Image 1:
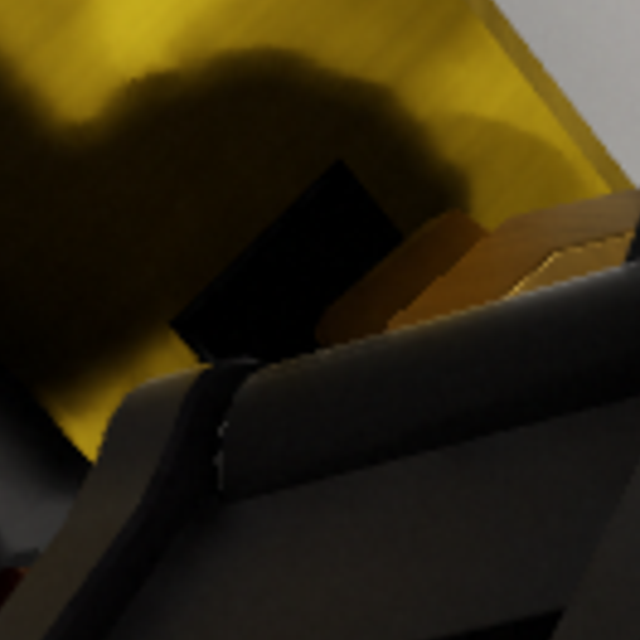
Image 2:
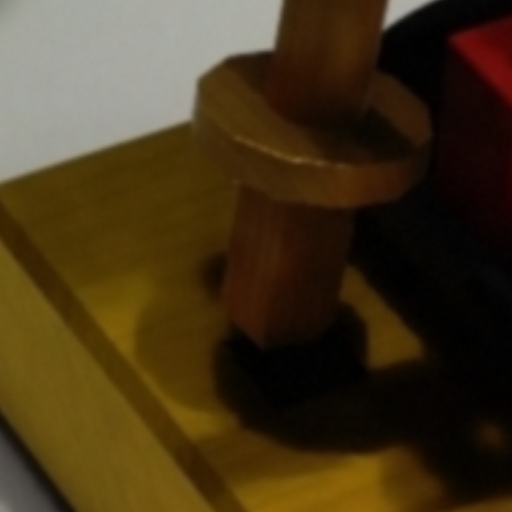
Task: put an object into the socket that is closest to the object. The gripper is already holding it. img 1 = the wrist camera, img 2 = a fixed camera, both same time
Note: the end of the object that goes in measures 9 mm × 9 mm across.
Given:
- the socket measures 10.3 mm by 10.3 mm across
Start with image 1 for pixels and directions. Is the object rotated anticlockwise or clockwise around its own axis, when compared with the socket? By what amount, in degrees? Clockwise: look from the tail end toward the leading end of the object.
anticlockwise, 1°
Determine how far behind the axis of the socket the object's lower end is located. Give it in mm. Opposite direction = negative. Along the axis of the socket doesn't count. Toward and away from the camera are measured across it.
2.3
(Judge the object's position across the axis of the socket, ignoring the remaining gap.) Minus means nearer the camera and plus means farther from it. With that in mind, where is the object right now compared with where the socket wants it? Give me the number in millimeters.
+2.3 mm
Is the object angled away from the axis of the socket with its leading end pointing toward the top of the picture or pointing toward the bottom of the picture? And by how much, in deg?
up, 13°
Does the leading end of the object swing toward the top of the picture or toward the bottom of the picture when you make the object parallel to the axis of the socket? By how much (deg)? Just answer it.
down, 13°
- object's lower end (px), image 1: [415, 318]
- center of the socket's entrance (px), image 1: [328, 328]
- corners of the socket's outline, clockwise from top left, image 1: [183, 324], [338, 173], [467, 333], [319, 483]
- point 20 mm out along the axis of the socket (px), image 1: [524, 366]
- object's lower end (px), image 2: [273, 329]
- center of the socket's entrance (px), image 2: [295, 358]
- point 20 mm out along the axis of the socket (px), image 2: [305, 215]
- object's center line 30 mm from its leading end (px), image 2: [320, 79]
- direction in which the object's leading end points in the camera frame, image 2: [-0.18, 0.83, 0.52]
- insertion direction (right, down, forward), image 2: [-0.07, 0.73, 0.68]
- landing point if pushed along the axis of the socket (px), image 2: [271, 359]
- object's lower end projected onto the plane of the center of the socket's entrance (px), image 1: [375, 311]
